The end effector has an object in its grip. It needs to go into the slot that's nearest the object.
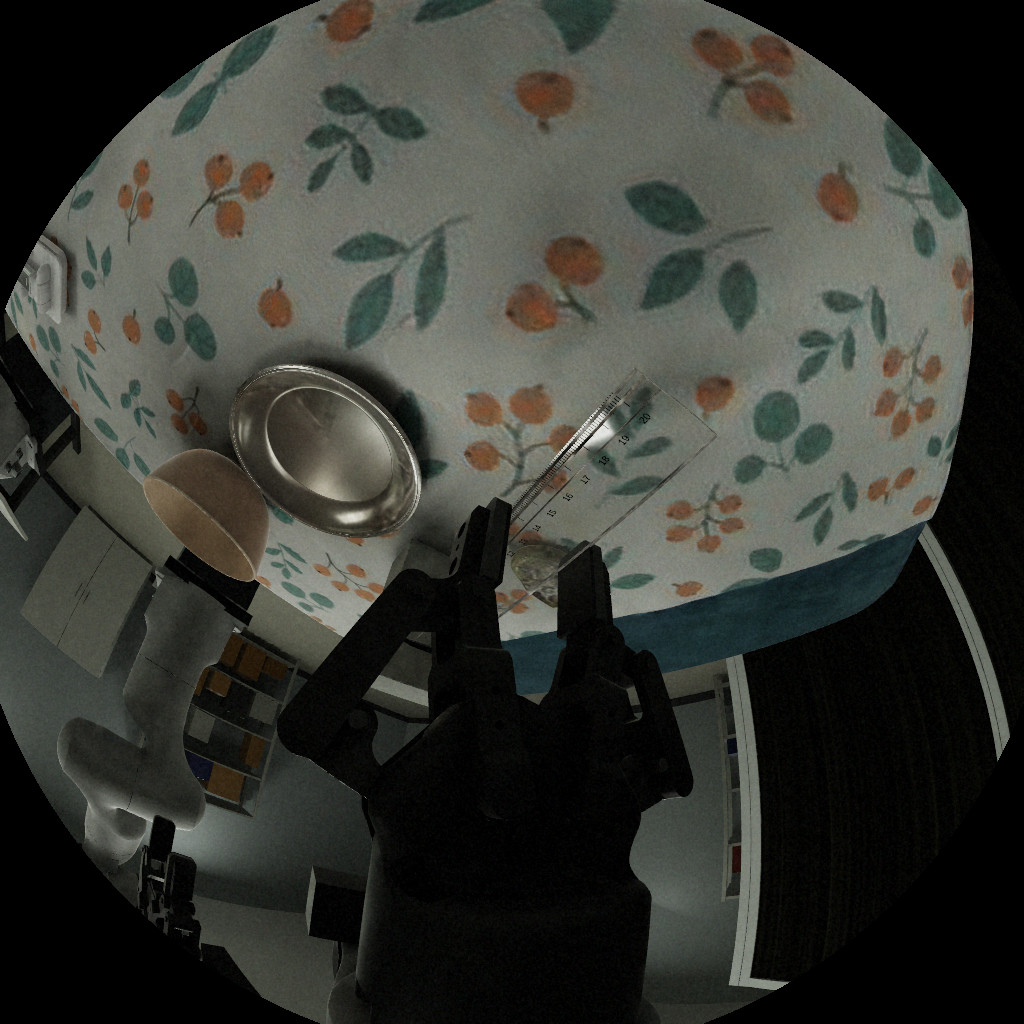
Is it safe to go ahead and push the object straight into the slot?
No. Tilt the object's back end 5° right and 2° down in the image, pivoting on its leading end. Then guide it straight in.
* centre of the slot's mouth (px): [423, 647]
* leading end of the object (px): [425, 645]
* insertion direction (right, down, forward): [-0.58, 0.52, 0.63]
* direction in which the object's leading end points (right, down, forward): [-0.50, 0.57, 0.65]
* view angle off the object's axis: 26°
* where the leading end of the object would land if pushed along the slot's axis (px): [423, 646]
